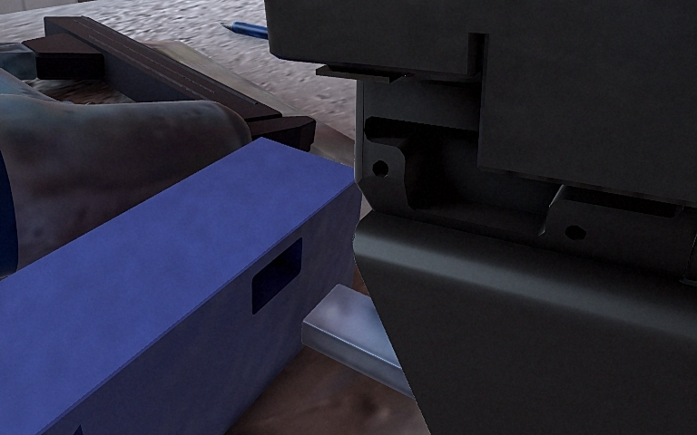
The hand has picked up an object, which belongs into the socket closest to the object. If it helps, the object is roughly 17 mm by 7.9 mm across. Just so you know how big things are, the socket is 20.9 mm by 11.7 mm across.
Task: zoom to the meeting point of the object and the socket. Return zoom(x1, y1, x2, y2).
zoom(200, 180, 390, 370)
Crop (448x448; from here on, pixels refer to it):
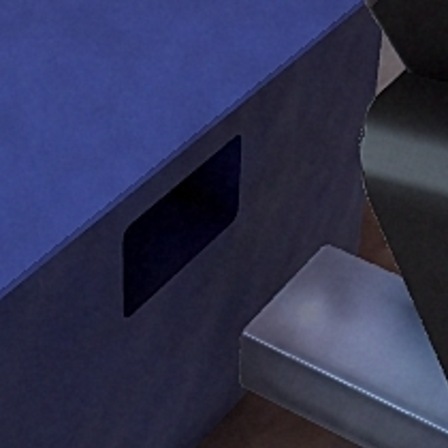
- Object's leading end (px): [281, 311]
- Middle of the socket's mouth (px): [184, 223]
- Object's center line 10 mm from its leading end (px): [363, 349]
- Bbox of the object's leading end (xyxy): [234, 238, 325, 387]
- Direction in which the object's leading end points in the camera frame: [-0.86, -0.34, 0.38]
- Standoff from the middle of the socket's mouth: 11 mm
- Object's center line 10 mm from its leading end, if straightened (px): [364, 349]
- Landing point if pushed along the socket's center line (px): [194, 271]

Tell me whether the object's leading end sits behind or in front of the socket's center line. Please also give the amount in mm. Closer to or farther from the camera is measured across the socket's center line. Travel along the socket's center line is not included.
7 mm behind

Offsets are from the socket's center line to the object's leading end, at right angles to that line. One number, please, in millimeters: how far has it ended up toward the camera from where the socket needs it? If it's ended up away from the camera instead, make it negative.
-7 mm

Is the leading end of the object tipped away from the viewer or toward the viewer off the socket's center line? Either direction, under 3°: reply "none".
none
